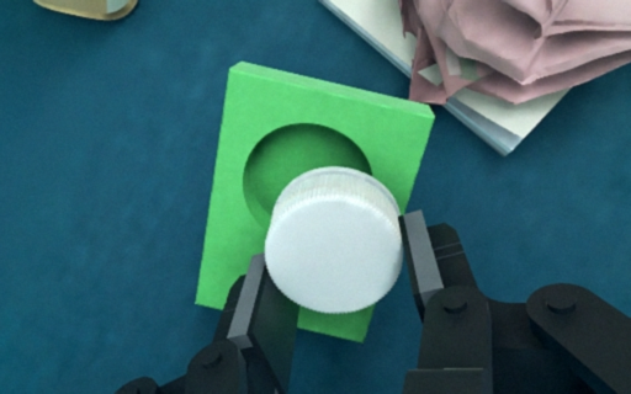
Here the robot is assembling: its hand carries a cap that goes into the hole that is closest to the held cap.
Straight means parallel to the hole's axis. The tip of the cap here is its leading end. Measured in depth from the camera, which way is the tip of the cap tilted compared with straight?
Toward the camera
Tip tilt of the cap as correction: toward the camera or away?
As correction, the tip should be tilted 2° away from the camera.
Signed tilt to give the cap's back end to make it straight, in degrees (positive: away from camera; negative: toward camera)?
-2°
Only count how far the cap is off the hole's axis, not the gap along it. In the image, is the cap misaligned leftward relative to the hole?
No
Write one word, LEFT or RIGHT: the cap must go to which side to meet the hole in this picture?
LEFT
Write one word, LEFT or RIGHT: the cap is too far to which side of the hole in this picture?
RIGHT
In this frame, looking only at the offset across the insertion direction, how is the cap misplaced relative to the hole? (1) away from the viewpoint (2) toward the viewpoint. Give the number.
1
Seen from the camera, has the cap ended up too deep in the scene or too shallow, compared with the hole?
Too deep
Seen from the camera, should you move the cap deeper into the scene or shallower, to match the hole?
Shallower
